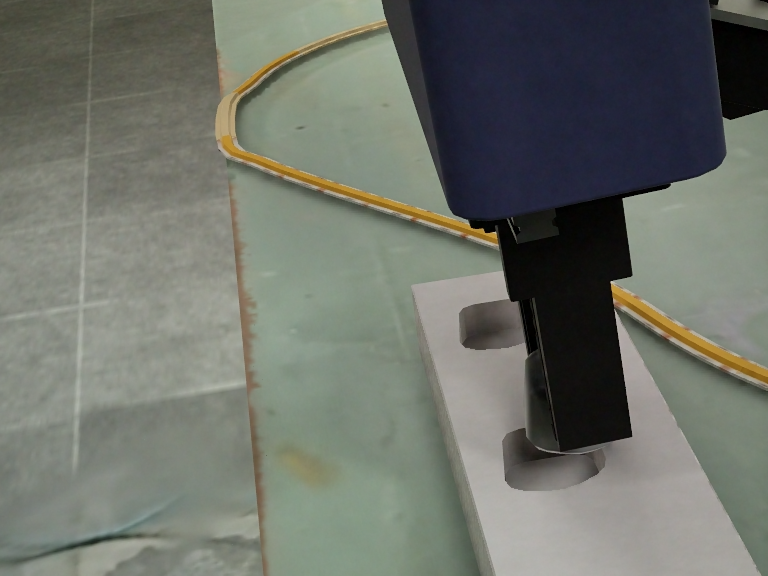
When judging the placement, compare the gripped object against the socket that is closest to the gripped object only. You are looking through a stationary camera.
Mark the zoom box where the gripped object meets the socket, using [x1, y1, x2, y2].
[470, 330, 680, 540]
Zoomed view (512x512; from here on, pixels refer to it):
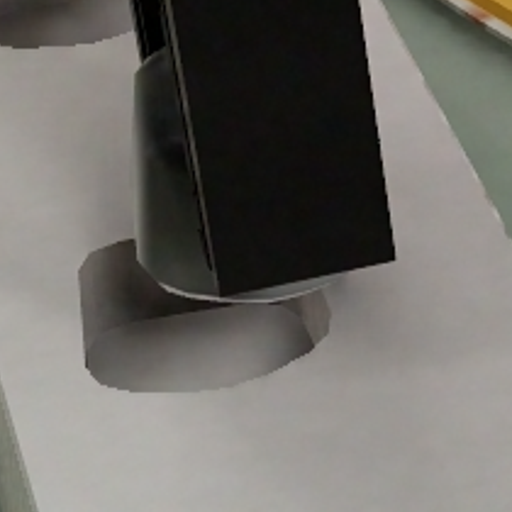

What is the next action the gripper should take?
Tilt the gripped object's top 8° to the left, pivoting on its lower end. Move the gripped object 5 mm to the left and 3 mm nearer to the camera. Then push it straight in.

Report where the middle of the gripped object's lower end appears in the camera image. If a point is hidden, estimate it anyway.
(240, 241)

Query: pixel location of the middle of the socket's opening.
(196, 307)

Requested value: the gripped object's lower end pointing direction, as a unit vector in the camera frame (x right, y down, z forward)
[-0.02, 0.92, 0.40]

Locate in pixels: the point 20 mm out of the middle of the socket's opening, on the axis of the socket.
(178, 115)

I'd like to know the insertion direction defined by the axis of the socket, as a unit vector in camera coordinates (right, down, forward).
[0.12, 0.90, 0.42]

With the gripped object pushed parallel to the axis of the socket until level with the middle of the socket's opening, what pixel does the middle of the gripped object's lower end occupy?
(243, 284)
